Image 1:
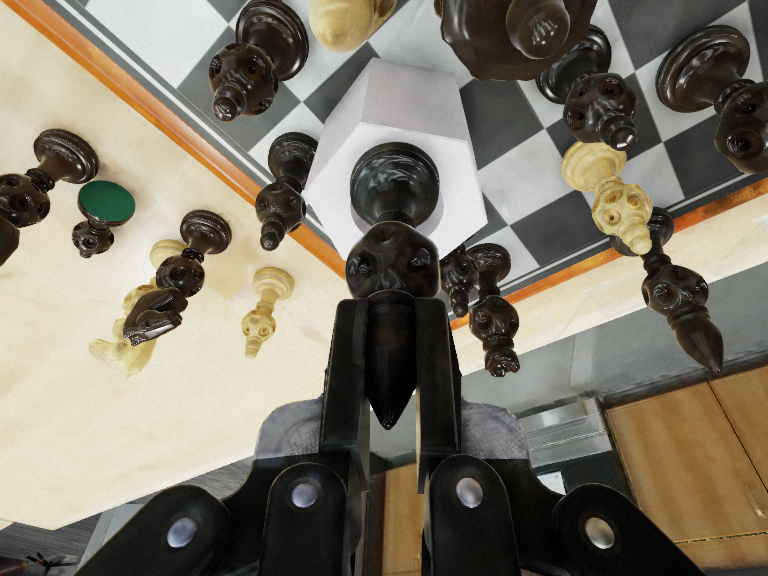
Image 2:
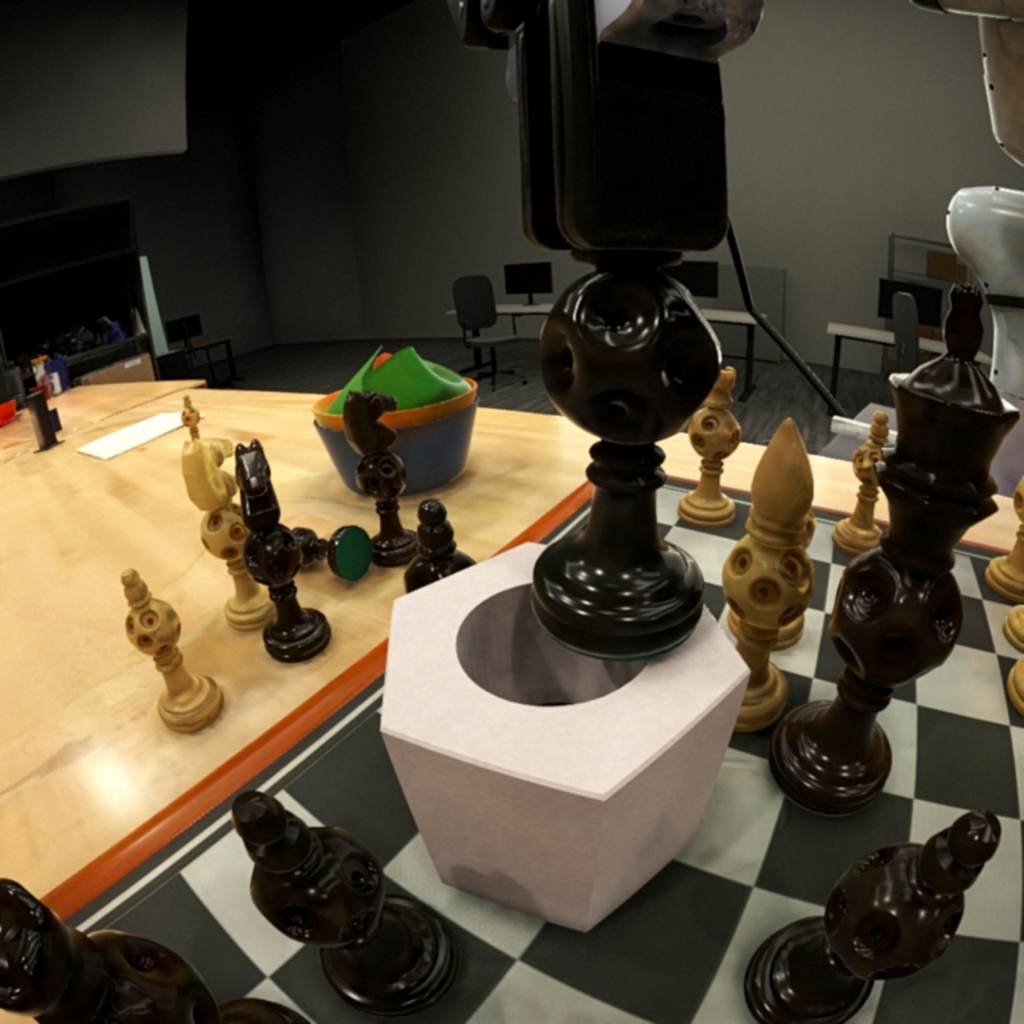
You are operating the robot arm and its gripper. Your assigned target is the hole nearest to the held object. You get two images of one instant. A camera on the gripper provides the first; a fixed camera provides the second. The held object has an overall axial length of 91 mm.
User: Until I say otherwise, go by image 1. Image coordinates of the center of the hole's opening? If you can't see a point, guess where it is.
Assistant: (397, 209)
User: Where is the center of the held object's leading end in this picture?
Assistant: (395, 182)
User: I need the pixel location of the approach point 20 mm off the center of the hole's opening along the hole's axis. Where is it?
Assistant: (395, 243)
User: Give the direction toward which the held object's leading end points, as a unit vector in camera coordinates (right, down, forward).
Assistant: [0.03, -0.71, 0.70]
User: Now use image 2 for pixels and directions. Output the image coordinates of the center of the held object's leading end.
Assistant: (618, 604)
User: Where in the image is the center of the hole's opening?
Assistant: (555, 635)
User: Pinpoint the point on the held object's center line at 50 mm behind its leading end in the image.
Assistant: (630, 325)
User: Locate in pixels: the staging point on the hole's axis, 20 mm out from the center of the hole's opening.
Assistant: (552, 538)
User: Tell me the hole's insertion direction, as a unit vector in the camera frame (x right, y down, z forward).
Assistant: [0.07, 0.89, 0.44]
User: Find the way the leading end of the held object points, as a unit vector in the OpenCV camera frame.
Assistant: [0.05, 0.89, 0.45]
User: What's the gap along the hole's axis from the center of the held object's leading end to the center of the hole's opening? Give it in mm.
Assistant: 2 mm
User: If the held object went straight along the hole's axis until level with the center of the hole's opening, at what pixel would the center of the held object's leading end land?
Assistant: (617, 615)
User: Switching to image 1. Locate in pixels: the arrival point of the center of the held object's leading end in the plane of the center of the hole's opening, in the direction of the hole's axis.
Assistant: (395, 178)
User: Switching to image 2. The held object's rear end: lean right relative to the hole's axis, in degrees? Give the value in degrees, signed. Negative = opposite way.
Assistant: 1
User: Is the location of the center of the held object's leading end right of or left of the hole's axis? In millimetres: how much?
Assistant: Right, 11 mm
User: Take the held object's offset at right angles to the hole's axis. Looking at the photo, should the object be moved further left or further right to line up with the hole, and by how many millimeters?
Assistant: Further left, 11 mm
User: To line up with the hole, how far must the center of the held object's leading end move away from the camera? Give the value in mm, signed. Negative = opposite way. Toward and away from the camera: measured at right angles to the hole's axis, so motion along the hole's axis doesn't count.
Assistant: -6
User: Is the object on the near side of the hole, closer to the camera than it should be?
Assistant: No
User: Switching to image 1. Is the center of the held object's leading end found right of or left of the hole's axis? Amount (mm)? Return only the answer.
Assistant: Left, 1 mm
